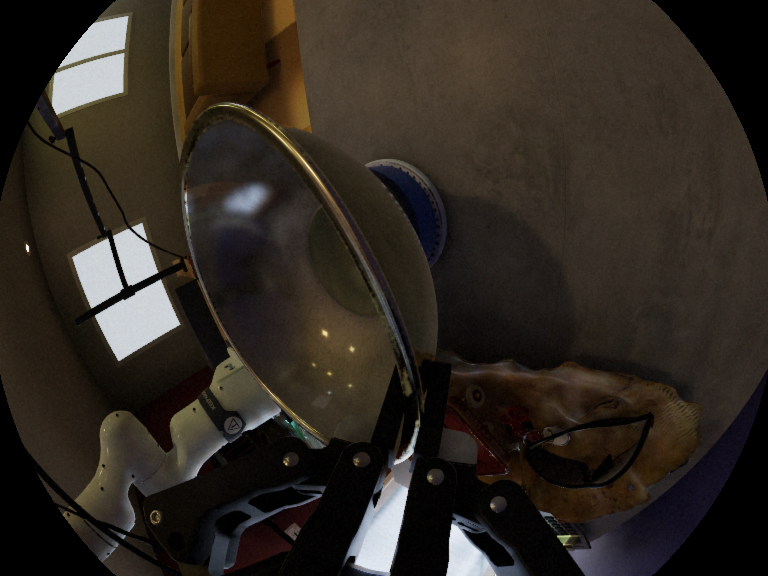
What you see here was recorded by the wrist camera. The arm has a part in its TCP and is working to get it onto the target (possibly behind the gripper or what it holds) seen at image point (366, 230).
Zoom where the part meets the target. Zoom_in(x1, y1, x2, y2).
zoom_in(220, 60, 560, 400)
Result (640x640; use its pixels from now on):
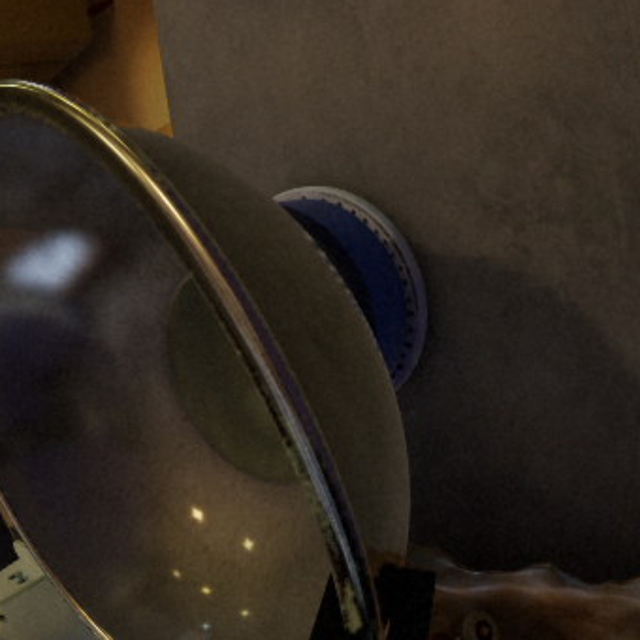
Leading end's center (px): (242, 380)
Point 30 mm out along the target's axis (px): (222, 342)
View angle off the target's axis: 45°
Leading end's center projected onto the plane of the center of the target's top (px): (304, 349)

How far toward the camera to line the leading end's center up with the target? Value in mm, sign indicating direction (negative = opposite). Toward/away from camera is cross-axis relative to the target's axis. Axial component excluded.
-8.0

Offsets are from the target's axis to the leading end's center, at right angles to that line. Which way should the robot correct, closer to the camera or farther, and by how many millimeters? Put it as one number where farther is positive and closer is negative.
+8.0 mm

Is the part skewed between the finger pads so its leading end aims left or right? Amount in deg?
Right, 22°
